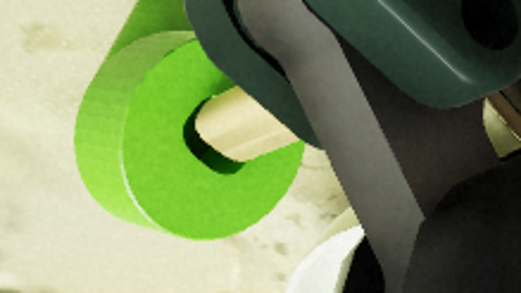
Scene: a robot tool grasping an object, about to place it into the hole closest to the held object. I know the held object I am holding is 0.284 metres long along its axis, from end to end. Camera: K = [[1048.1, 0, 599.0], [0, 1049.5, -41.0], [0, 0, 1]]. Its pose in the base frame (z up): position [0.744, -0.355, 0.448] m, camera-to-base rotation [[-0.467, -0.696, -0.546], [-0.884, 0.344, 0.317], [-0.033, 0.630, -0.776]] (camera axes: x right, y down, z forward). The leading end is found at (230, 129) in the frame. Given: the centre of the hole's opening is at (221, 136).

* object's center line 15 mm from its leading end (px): (251, 119)
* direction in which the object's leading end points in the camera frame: [-0.67, 0.30, 0.68]
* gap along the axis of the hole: 5 mm
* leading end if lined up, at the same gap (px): (231, 137)
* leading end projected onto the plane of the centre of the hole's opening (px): (220, 127)
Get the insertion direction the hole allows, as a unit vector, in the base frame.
[0.00, 0.89, -0.45]
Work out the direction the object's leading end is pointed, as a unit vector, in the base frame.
[-0.26, 0.91, -0.31]
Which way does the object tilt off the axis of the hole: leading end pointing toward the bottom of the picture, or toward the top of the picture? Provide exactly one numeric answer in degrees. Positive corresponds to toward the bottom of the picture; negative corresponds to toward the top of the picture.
14.2
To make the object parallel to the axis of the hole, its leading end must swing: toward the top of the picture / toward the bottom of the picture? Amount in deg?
14.2° up
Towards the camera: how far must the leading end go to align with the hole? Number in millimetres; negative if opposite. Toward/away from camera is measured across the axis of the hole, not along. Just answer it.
-1
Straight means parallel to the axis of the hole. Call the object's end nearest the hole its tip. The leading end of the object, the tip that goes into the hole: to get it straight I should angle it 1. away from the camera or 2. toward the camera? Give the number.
2
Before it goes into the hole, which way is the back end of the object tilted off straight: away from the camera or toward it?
The back end is tilted 9.8° toward the camera.
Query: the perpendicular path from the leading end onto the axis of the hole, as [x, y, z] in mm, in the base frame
[-2.0, 0.8, 1.5]
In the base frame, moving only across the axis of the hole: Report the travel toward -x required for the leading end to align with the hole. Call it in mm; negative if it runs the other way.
2
